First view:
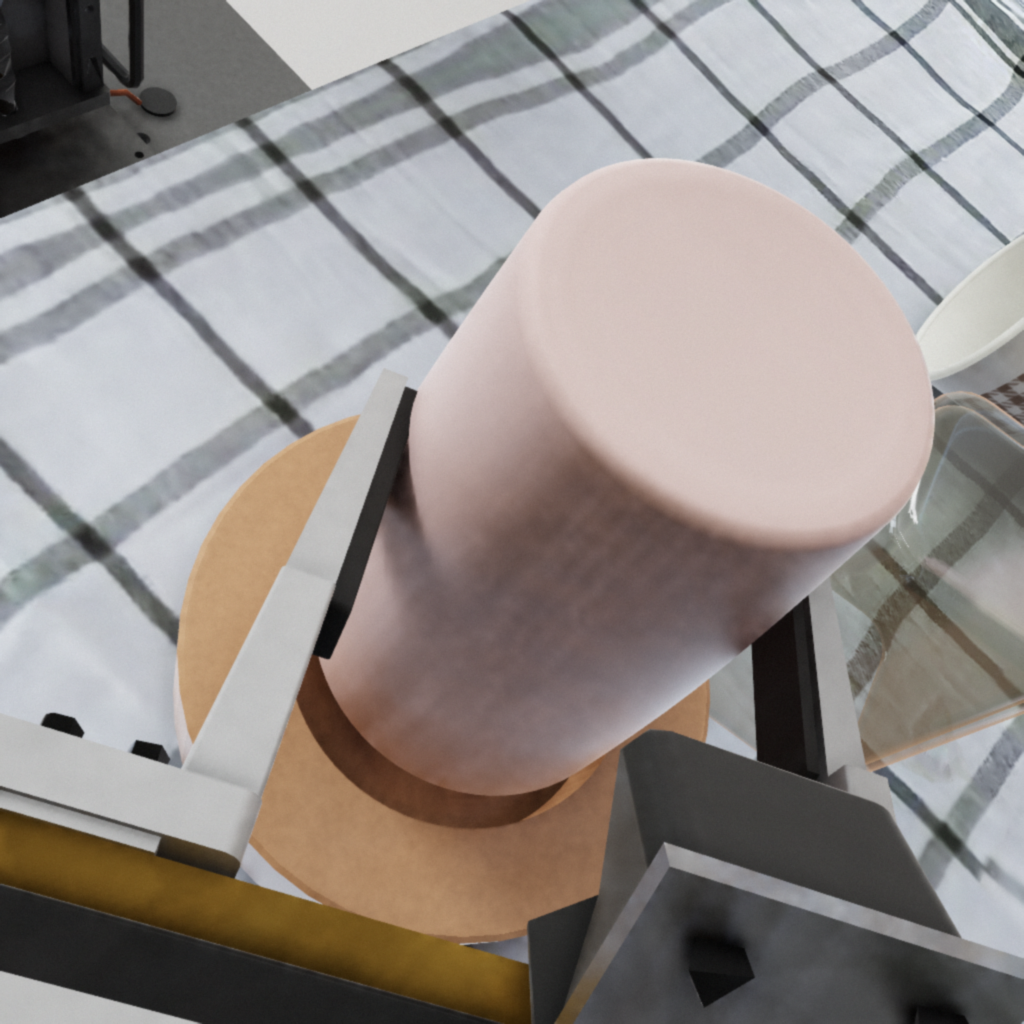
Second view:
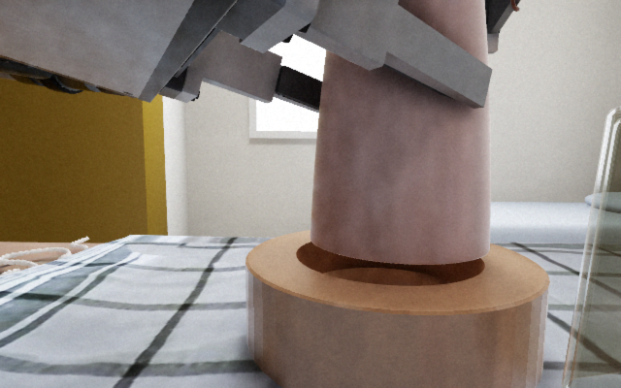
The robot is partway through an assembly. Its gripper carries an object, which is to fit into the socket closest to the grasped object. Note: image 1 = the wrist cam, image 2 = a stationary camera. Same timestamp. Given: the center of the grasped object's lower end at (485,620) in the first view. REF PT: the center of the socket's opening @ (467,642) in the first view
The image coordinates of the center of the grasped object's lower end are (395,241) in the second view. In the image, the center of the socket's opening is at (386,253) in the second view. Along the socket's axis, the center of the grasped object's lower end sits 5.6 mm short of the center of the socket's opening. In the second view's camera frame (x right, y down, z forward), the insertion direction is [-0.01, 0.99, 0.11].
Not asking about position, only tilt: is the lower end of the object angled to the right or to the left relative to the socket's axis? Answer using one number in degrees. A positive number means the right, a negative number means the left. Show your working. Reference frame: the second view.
Lower end at (395,241)
50 mm back along its center line: (399,126)
If it were straight, that would be at (399,126)
The difference has a component of 0.8 px to the right
At about 2.41 px/mm, that's 0.8 / 2.41 = 0.3 mm
Its top leans asin(0.3 / 50) = 0° that way
Answer: 0
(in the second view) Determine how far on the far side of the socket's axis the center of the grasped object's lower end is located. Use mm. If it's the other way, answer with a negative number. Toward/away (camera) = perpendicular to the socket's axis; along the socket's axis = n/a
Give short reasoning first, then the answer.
The second view: lower end at (395,241), socket at (386,253)
The first view: lower end at (485,620), socket at (467,642)
Let g be the gap along the axis, d the offset away from the second view's camera, and s the offset to the right in the second view
s ≈ 3.8 mm
In the second view it looks 5.8 mm out along the axis: 0.97 g + 0.26 d = 5.8
In the first view it looks -0.6 mm across the axis (right is positive): -0.97 d + 0.24 s = -0.6
Solving: g = 5.6 mm, d = 1.6 mm
Answer: +1.6
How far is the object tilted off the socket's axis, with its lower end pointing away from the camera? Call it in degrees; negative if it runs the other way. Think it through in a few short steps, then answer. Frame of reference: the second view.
If it were straight, the object would be seen about 77° from end-on
It's seen about 78° from end-on
Its top leans 78 - 77 = 1° further from the camera, so its lower end points nearer to the camera
Answer: -1
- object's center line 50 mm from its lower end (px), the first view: (570,525)
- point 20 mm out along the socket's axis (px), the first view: (496,613)
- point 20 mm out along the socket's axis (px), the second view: (387,209)
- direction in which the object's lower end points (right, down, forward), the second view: [-0.02, 1.00, 0.10]
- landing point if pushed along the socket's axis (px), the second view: (394,253)
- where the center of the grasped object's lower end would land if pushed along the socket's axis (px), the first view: (477,628)
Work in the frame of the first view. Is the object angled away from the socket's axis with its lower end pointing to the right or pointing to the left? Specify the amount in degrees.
0°
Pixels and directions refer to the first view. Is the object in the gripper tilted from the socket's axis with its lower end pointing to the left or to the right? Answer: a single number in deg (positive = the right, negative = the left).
0
